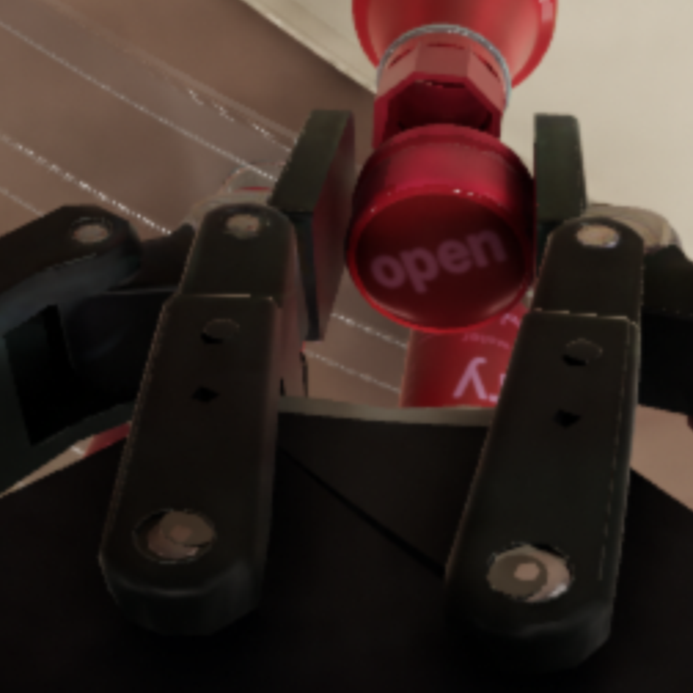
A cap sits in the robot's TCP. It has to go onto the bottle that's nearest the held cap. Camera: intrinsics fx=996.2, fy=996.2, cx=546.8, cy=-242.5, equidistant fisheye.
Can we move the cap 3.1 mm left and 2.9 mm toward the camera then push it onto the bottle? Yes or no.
Yes. It's already straight, so go ahead.

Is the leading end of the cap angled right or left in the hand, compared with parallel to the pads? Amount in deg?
0 degrees

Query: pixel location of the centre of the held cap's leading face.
[446, 204]

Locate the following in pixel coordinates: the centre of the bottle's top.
[436, 130]

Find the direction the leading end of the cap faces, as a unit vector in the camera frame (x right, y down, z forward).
[-0.04, -0.09, 1.00]

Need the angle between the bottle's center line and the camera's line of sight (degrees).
28

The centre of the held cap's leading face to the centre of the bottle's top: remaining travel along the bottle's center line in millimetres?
19.7 mm

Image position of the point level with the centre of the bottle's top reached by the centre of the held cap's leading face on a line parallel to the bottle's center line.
[452, 147]

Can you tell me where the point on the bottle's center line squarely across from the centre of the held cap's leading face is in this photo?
[428, 186]
